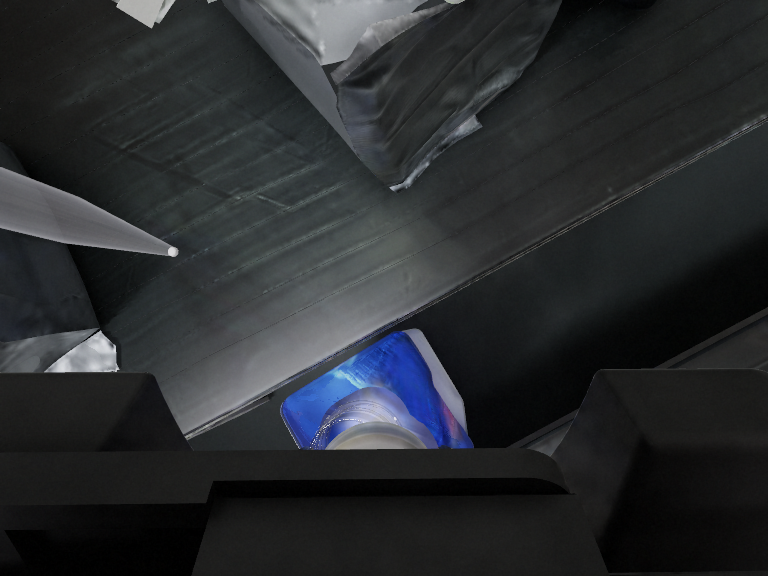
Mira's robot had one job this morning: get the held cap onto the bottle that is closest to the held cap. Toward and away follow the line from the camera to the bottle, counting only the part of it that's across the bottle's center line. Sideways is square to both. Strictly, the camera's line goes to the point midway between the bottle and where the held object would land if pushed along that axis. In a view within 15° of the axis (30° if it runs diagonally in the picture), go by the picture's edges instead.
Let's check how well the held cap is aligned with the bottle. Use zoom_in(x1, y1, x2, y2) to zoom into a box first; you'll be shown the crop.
zoom_in(260, 256, 580, 576)
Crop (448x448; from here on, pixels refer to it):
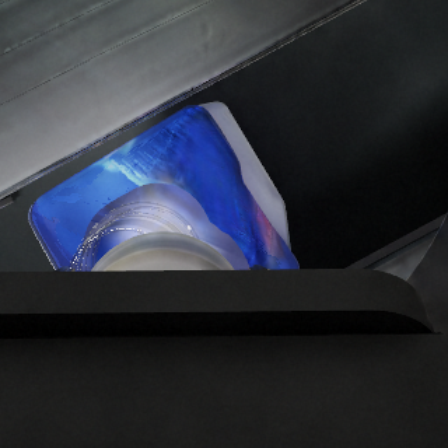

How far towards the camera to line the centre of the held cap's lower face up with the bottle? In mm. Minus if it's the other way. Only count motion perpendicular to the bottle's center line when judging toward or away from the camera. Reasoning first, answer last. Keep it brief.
Leading end at (162, 320), bottle at (123, 286)
Gap along the axis ≈ 29.5 mm
Pushed straight on, it lands at (178, 285)
Its miss has a component of 29.7 px closer to the camera
Scale that way ≈ 3.63 px/mm
Offset = 29.7 / 3.63 = 8.2 mm
So: -8.2

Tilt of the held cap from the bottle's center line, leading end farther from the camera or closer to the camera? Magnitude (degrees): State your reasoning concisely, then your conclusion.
Leading end at (162, 320)
10 mm back along its center line: (163, 331)
If it were straight, that would be at (156, 335)
The difference has a component of 6.6 px closer to the camera
At about 4.55 px/mm, that's 6.6 / 4.55 = 1.5 mm
Its rear end leans asin(1.5 / 10) = 9° that way, so its leading end points farther from the camera
So: 9 degrees farther

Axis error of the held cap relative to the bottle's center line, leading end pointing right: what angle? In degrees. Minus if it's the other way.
-5
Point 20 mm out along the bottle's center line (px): (107, 308)
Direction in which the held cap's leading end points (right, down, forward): [-0.02, 0.14, 0.99]
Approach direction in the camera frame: [0.13, 0.06, 0.99]
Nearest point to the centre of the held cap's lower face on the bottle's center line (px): (98, 320)
